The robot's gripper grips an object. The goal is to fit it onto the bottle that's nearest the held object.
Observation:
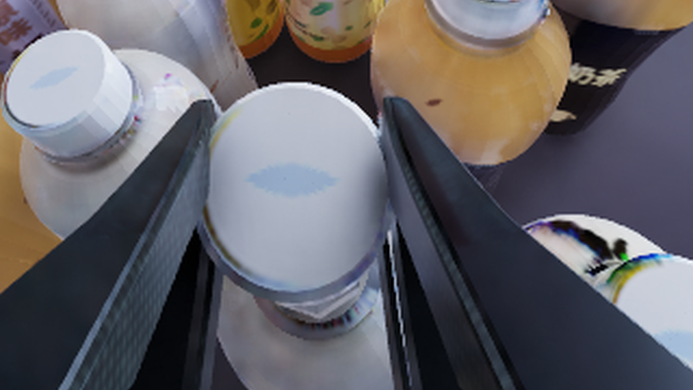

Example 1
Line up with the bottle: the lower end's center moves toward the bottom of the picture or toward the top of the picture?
down
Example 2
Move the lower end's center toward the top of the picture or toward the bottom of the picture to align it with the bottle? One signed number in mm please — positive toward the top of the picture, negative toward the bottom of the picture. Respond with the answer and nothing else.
-1
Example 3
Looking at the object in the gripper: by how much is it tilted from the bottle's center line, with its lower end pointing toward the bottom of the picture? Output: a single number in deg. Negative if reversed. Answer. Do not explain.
-4
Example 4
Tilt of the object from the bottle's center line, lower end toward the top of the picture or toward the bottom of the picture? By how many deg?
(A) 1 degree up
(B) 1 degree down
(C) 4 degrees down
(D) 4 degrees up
D
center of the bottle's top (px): [310, 242]
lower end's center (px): [298, 200]
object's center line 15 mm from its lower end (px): [293, 184]
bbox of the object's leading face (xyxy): [211, 112, 387, 306]
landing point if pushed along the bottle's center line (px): [307, 235]
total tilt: 4 degrees
